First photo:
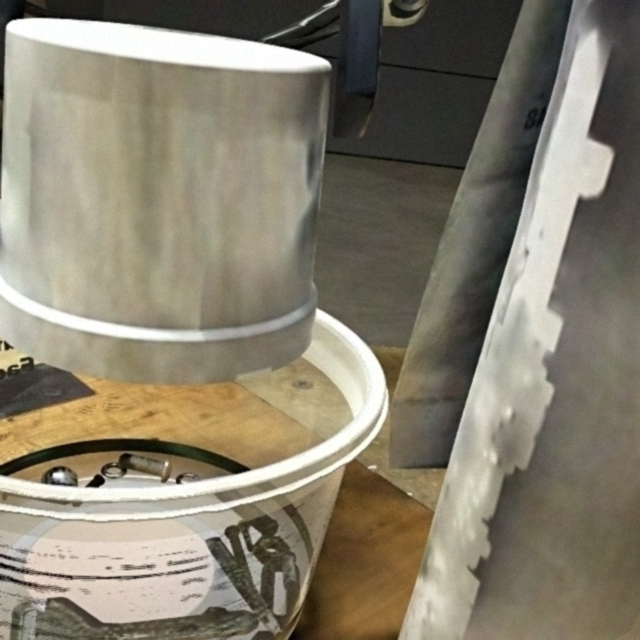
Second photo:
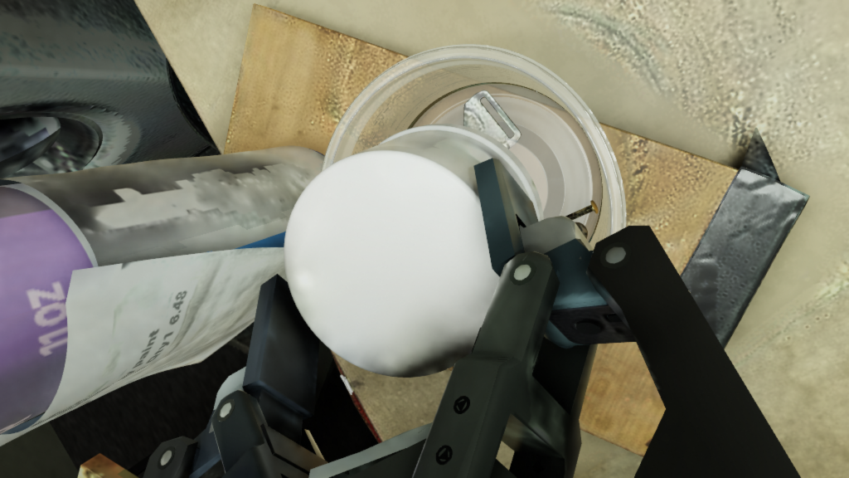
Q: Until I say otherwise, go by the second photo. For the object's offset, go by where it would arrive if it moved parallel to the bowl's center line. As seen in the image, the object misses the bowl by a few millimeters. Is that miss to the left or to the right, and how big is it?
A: To the left, 3.8 mm

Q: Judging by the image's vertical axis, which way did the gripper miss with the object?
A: Down

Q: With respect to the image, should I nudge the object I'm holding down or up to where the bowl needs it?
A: up

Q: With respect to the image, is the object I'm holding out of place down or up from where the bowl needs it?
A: down

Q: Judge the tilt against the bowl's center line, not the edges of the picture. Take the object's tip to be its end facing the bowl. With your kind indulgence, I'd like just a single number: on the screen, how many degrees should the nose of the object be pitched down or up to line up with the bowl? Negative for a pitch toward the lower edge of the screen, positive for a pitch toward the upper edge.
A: -1.9°

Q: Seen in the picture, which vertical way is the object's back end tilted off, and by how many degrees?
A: Down, 1.9°

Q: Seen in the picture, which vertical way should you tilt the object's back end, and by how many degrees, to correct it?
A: Up, 1.9°
